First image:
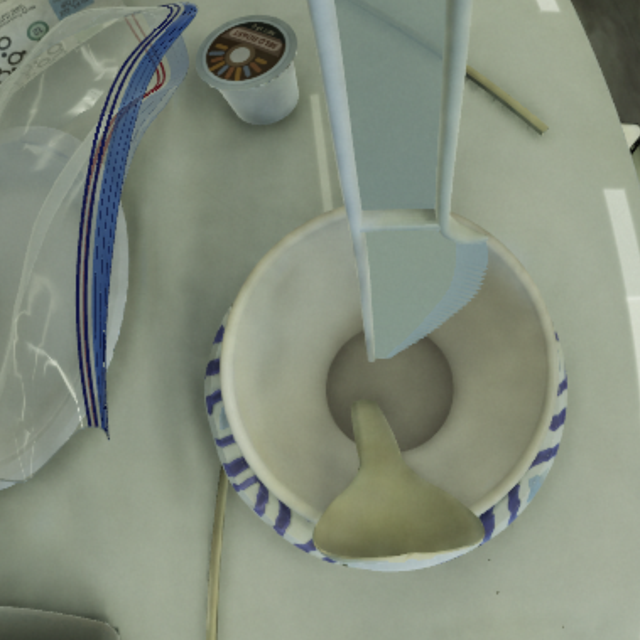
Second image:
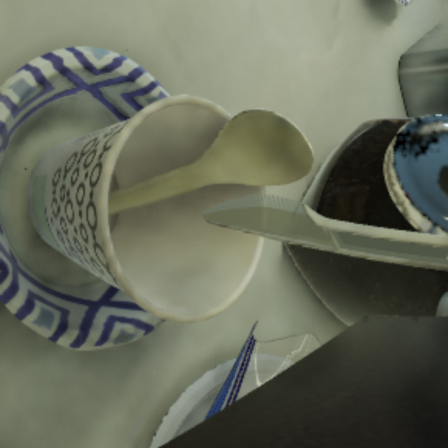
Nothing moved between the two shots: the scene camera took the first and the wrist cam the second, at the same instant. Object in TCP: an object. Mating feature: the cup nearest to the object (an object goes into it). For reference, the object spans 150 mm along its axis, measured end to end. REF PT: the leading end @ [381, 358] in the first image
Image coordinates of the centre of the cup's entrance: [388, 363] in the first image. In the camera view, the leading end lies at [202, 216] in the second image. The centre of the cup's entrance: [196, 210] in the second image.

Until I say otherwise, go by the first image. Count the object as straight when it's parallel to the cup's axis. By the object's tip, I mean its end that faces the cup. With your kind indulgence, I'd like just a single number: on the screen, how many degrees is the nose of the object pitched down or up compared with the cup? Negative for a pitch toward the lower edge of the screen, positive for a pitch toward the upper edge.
-8°
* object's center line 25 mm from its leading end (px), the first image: [379, 326]
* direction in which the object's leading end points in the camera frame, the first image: [0.16, 0.13, 0.98]
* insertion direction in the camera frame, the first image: [0.16, 0.00, 0.99]
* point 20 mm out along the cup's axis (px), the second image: [230, 213]
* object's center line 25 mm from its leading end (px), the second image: [242, 225]
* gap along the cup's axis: 3.2 mm
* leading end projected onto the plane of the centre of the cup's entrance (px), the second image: [197, 215]
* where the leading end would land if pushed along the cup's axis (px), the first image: [381, 359]
